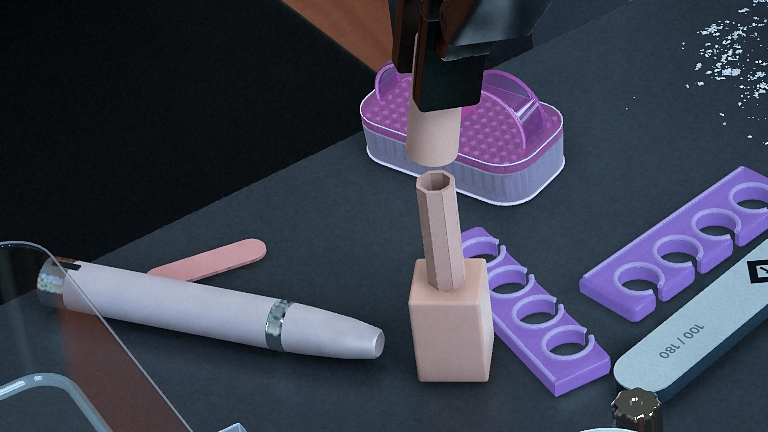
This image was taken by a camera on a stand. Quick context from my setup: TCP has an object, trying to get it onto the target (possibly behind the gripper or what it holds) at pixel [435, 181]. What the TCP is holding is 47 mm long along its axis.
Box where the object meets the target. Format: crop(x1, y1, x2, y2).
crop(340, 100, 470, 230)
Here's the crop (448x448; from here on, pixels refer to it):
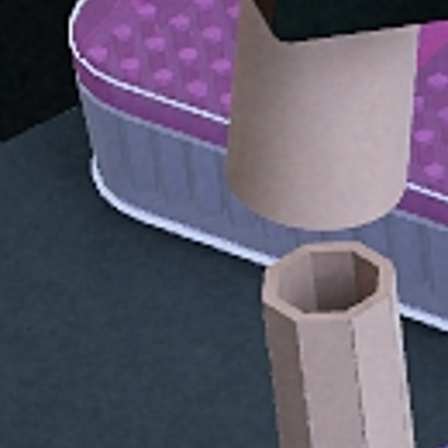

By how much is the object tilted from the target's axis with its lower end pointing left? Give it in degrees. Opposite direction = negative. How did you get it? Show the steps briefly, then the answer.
Lower end at [315, 173]
10 mm back along its center line: [322, 93]
If it were straight, that would be at [306, 92]
The difference has a component of 16.5 px right
At about 10.21 px/mm, that's 16.5 / 10.21 = 1.6 mm
Its top leans asin(1.6 / 10) = 9° that way, so its lower end points left
Answer: 9

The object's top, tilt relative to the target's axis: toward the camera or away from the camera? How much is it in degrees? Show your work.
If it were straight, the object would be seen about 54° from end-on
It's seen about 52° from end-on
Its top leans 54 - 52 = 2° toward the camera, so its lower end points away from the camera
Answer: toward, 2 degrees
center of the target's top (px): [327, 281]
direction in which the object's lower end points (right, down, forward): [-0.05, 0.77, 0.63]
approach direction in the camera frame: [0.11, 0.78, 0.61]
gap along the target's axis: 13.5 mm
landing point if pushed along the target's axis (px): [329, 282]
